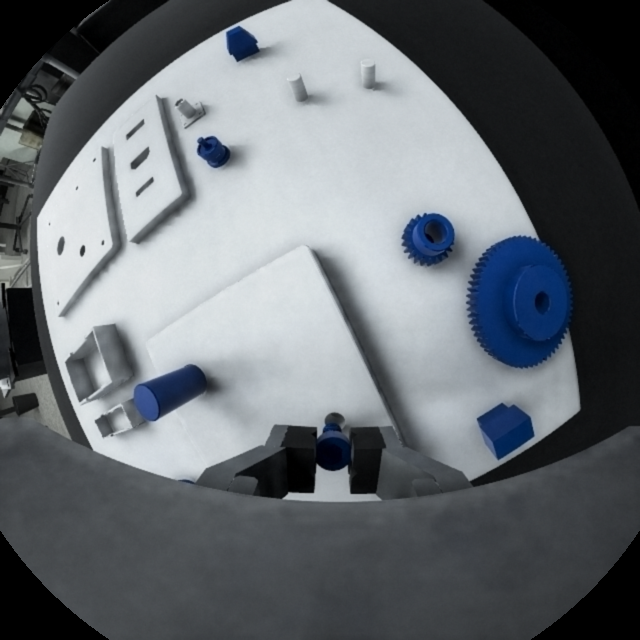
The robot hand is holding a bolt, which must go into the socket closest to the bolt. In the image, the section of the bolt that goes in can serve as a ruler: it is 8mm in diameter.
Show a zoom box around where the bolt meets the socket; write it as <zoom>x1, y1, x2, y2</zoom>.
<zoom>270, 390, 380, 500</zoom>
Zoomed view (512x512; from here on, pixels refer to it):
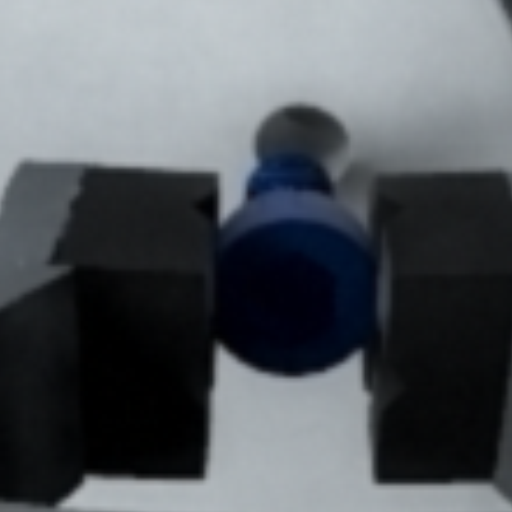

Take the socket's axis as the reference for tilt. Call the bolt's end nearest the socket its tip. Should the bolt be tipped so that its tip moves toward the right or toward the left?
Its tip should move toward the right.

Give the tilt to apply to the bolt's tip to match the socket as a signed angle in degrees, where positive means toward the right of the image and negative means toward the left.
+4.7°

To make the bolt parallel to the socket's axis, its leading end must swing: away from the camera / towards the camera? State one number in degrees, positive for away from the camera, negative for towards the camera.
-13.4

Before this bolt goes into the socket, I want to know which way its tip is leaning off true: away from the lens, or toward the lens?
Away from the lens

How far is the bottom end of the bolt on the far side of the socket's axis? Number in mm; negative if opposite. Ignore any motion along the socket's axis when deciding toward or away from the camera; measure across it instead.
2

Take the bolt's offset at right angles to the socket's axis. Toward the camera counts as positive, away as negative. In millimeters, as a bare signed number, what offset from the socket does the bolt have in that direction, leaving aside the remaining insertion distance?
-2
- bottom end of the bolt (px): (288, 191)
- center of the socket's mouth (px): (302, 148)
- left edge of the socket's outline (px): (256, 137)
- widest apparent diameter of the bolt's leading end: 88 px
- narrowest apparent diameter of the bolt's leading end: 81 px
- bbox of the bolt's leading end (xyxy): [245, 150, 332, 232]
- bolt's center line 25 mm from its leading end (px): (292, 285)
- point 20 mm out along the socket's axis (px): (274, 255)
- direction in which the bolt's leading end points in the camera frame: [0.03, 0.13, 0.99]
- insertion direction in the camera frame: [0.16, -0.08, 0.98]
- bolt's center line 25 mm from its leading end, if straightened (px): (247, 344)
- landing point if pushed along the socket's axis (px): (294, 169)
